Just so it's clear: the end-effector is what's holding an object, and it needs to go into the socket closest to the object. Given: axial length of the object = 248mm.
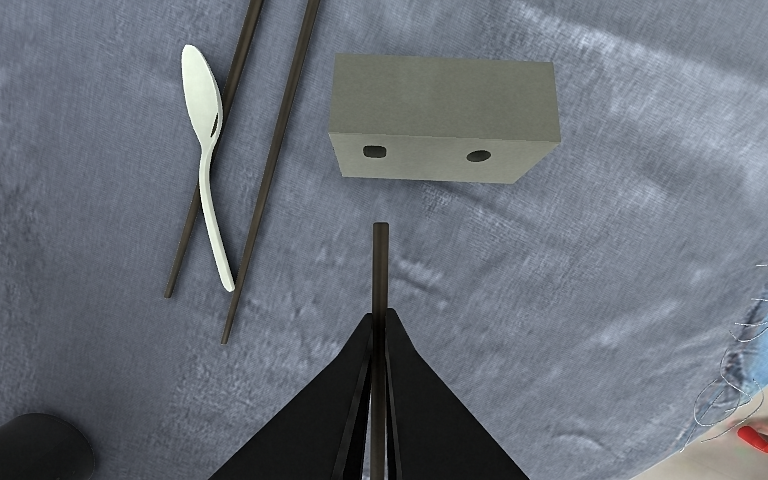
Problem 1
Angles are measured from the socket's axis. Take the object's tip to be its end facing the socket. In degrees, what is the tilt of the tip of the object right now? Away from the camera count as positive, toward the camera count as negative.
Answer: -15°

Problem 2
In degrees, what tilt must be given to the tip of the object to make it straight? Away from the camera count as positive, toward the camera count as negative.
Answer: +15°

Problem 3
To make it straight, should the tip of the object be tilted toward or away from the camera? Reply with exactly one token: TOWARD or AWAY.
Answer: AWAY

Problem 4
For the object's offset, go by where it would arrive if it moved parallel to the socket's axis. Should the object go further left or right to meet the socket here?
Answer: left

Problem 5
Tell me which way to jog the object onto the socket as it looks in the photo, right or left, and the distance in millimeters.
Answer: Left, 4 millimeters

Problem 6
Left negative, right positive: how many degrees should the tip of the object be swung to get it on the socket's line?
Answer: 2°

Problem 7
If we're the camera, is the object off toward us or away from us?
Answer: toward us
